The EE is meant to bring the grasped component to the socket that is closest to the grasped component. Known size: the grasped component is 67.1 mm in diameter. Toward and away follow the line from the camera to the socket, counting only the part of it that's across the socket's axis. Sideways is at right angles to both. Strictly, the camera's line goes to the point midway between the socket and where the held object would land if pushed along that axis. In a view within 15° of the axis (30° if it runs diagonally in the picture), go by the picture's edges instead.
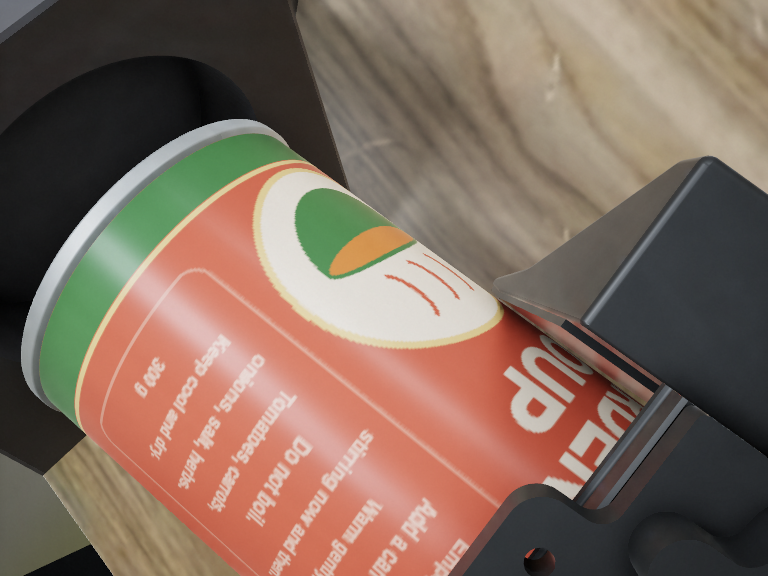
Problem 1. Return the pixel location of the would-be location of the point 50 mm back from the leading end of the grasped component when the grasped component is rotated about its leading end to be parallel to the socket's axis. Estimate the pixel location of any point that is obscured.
(344, 431)
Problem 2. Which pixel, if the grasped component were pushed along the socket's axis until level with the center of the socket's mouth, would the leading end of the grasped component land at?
(141, 242)
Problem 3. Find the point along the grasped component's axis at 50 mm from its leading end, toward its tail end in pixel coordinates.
(364, 427)
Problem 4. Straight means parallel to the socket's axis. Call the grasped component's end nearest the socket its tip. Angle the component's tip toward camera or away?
away
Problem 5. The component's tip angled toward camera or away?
toward
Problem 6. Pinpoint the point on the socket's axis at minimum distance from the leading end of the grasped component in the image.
(151, 247)
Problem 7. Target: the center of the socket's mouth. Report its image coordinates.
(123, 221)
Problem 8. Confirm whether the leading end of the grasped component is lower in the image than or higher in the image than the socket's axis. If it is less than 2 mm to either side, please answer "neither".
neither
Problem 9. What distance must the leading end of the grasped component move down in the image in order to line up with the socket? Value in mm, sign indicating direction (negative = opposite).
-1
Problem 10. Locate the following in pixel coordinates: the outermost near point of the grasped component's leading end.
(97, 199)
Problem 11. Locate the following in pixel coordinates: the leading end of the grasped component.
(168, 267)
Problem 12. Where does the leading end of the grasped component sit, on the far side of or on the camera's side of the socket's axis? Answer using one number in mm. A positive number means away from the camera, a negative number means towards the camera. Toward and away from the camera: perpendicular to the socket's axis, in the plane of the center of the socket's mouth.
8
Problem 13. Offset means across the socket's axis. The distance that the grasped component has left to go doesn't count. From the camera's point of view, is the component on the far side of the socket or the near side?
The far side
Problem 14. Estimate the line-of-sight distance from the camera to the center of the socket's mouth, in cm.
16.8 cm
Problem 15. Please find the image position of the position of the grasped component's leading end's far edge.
(215, 313)
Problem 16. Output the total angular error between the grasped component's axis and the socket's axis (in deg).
10.7 degrees
